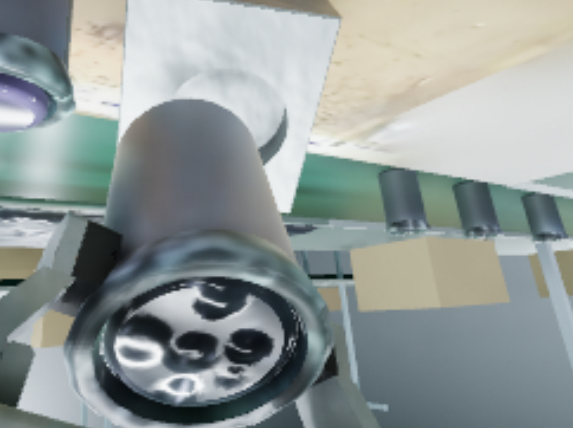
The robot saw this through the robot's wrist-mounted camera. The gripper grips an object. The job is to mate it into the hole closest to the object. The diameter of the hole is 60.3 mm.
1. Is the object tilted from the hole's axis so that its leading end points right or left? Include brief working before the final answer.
Leading end at (187, 158)
50 mm back along its center line: (193, 236)
If it were straight, that would be at (174, 238)
The difference has a component of 18.4 px right
At about 3.0 px/mm, that's 18.4 / 3.0 = 6.1 mm
Its tail end leans asin(6.1 / 50) = 7° that way, so its leading end points left
So: Left

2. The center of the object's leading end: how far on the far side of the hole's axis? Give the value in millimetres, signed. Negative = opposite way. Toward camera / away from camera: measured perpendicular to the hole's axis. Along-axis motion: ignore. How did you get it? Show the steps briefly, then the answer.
Leading end at (187, 158), hole at (226, 125)
Gap along the axis ≈ 35.4 mm
Pushed straight in, it lands at (193, 121)
Its miss has a component of 1.4 px towards the camera
Scale that way ≈ 1.79 px/mm
Offset = 1.4 / 1.79 = 0.8 mm
So: -0.8

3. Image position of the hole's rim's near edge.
(233, 68)

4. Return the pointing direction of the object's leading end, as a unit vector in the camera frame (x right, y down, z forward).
[-0.10, -0.43, 0.90]

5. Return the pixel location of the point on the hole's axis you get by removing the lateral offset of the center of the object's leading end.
(226, 163)
